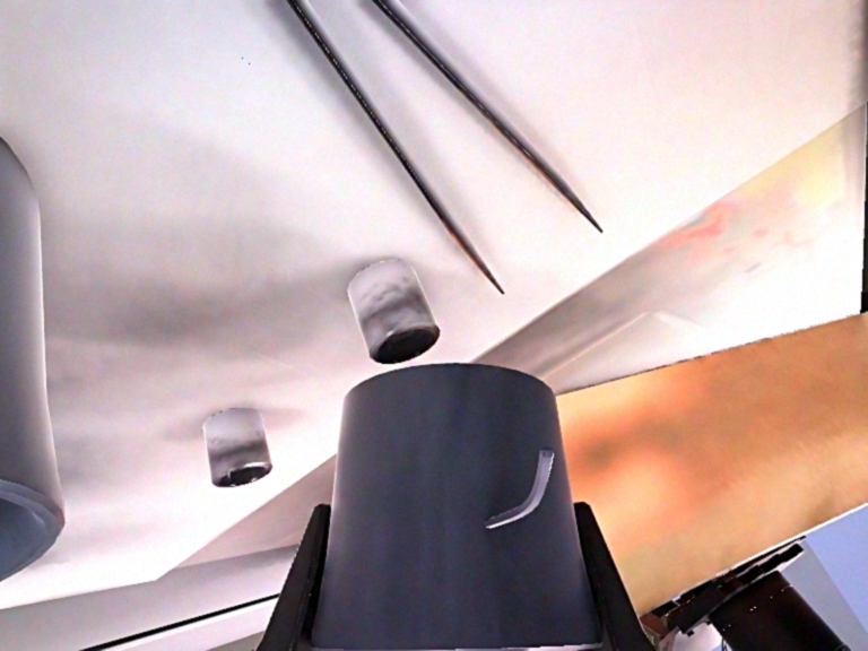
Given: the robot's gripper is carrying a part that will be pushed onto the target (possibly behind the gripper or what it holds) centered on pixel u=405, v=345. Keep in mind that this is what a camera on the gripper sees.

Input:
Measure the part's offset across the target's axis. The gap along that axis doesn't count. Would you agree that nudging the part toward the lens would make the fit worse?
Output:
No

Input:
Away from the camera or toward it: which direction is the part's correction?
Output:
Toward the camera.

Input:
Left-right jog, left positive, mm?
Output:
4.1 mm

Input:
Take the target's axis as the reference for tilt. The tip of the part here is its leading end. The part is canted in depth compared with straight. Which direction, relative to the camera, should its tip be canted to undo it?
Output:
Toward the camera

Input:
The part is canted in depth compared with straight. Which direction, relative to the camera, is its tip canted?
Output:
Away from the camera

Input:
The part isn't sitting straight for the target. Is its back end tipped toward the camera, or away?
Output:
Toward

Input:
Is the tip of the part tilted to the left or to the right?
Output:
The tip is tilted to the right.

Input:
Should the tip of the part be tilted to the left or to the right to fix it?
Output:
The tip should be tilted to the left.

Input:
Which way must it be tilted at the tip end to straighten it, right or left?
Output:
left
